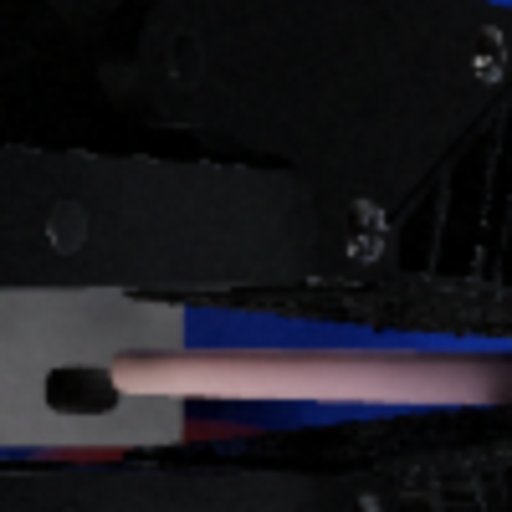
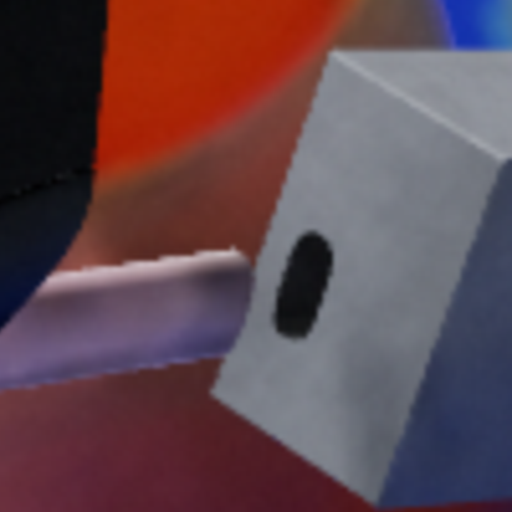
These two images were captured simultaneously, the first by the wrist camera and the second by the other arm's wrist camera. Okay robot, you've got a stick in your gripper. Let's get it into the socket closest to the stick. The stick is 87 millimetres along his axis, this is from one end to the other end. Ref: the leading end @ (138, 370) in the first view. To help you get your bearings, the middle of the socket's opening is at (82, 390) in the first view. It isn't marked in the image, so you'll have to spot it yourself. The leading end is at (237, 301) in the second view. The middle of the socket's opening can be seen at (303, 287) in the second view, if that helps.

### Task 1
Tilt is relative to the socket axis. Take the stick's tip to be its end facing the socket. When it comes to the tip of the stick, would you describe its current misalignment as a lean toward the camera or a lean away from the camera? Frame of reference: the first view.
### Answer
Toward

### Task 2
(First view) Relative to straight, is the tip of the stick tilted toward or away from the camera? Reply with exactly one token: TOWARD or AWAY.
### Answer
TOWARD

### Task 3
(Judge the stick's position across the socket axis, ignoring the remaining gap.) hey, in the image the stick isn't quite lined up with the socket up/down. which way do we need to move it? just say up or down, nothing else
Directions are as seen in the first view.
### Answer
down

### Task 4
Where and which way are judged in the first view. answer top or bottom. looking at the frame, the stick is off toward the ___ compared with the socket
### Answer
top
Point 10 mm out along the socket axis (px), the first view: (121, 394)
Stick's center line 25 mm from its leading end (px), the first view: (259, 373)
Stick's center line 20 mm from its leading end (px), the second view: (114, 319)
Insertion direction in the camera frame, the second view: [0.71, -0.17, 0.69]
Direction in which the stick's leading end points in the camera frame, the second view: [0.70, -0.23, 0.67]
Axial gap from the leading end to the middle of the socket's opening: 14.6 mm
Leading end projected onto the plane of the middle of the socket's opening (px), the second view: (323, 297)
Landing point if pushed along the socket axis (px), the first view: (81, 366)
